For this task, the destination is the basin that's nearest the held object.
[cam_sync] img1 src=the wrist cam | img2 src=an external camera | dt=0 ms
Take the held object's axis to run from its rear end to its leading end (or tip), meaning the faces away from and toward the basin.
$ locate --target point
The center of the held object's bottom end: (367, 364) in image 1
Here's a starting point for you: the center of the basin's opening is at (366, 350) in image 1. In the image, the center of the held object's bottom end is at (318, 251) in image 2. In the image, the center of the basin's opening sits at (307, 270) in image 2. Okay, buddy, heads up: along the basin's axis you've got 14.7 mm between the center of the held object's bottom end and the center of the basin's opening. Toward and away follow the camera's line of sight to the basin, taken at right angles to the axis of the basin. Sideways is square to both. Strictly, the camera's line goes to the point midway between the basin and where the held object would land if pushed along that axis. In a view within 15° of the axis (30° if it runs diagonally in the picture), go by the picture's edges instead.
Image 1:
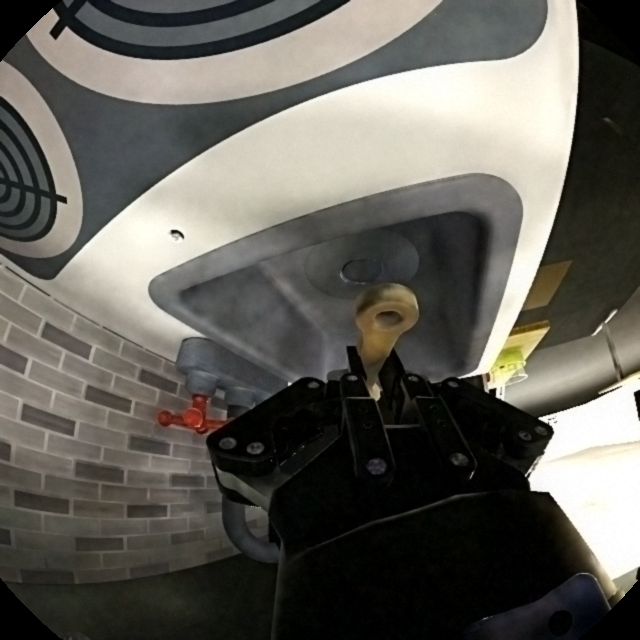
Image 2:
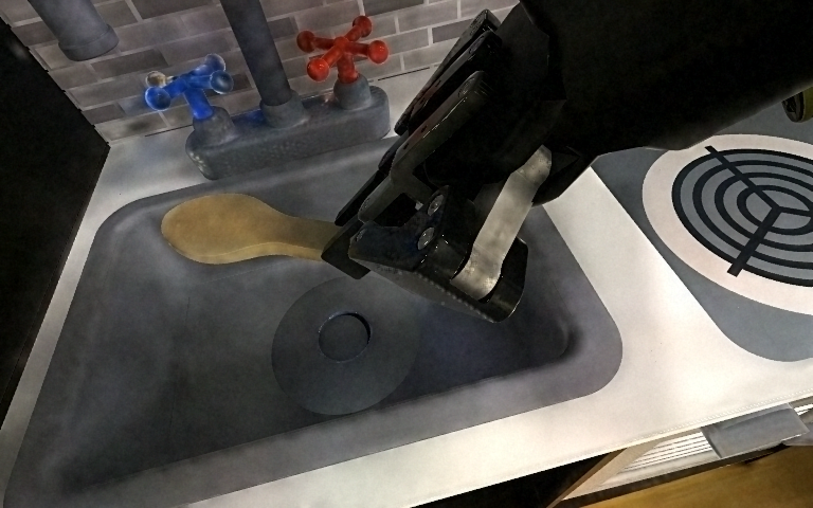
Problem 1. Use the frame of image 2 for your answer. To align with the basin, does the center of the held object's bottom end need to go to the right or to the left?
left
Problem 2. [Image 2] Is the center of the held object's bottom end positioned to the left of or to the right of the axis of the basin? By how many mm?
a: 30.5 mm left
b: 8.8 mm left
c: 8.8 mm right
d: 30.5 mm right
c
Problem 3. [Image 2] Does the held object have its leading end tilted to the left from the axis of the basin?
yes
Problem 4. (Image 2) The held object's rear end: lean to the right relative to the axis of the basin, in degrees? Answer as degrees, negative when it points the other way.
7
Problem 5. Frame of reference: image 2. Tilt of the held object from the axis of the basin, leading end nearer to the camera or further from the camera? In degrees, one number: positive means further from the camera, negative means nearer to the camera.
4
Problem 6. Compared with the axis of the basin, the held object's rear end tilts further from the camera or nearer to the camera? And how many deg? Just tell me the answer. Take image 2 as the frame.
4 degrees nearer
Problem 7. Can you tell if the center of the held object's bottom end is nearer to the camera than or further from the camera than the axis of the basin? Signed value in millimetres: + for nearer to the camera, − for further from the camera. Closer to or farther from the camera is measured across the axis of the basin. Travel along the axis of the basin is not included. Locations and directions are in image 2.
5.2
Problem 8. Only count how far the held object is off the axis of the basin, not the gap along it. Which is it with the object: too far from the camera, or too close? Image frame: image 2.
Too close to the camera, 5.2 mm.
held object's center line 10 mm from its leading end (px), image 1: (368, 378)
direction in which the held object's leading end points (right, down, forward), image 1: [0.02, -0.81, 0.58]
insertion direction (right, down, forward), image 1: [0.00, -0.88, 0.47]
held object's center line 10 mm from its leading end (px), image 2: (314, 238)
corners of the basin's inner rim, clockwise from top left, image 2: (121, 217), (471, 130), (594, 352), (33, 504)
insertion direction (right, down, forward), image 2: [0.13, 0.61, 0.78]
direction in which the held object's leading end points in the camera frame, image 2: [0.00, 0.61, 0.79]
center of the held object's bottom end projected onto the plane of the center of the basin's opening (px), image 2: (326, 269)
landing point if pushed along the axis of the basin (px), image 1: (366, 344)
